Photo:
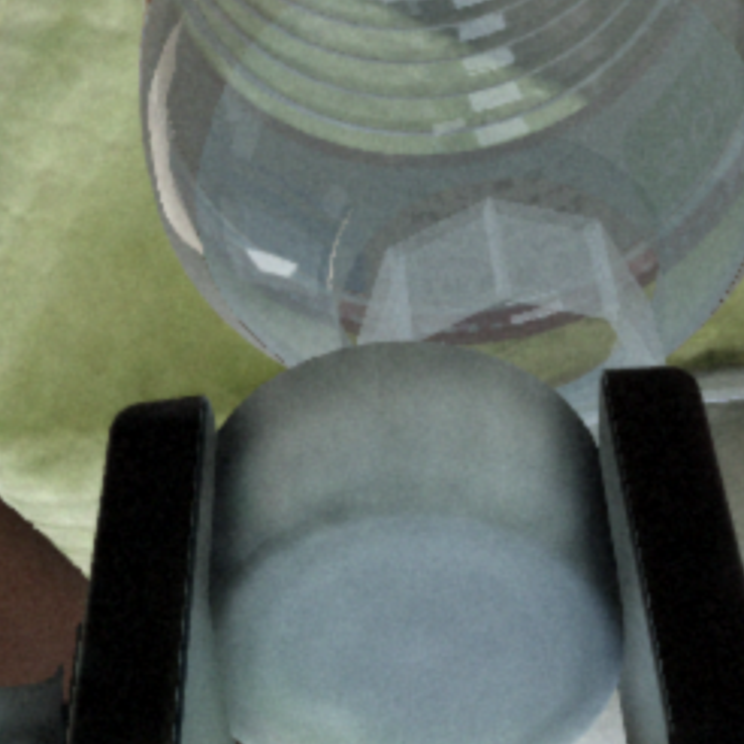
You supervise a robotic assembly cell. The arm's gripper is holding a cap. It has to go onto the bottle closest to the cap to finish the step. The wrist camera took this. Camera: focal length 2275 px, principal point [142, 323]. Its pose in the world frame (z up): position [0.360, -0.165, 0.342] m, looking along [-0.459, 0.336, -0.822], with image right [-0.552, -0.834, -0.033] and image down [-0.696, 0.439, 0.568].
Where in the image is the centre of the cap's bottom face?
[400, 502]

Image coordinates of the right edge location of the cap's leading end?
[607, 481]

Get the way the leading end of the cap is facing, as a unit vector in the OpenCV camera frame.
[0.06, -0.58, 0.81]

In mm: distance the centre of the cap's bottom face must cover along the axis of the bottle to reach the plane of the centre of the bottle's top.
17.4 mm

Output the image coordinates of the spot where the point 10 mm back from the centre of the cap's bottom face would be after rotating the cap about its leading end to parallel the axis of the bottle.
[409, 593]

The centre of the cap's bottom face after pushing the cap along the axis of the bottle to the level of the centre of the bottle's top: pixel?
[387, 364]

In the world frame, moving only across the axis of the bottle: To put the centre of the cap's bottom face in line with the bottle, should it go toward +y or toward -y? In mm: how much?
6.7 mm -y

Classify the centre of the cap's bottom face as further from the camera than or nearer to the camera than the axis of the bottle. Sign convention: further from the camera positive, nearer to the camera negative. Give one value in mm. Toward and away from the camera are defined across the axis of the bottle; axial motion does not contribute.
-6.1

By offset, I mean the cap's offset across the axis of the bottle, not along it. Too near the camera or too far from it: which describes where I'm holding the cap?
Too near the camera.

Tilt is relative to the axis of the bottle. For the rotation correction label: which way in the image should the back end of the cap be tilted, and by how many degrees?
Right, 2°

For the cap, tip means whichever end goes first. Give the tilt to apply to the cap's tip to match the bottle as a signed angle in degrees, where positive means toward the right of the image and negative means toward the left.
-2°

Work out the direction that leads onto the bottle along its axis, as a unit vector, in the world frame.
[0.00, 0.00, -1.00]

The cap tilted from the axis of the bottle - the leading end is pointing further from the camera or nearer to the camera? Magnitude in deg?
1° nearer

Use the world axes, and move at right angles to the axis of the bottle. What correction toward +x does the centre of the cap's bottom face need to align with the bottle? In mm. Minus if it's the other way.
-9.5

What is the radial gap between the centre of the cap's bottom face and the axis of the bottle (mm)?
11.6
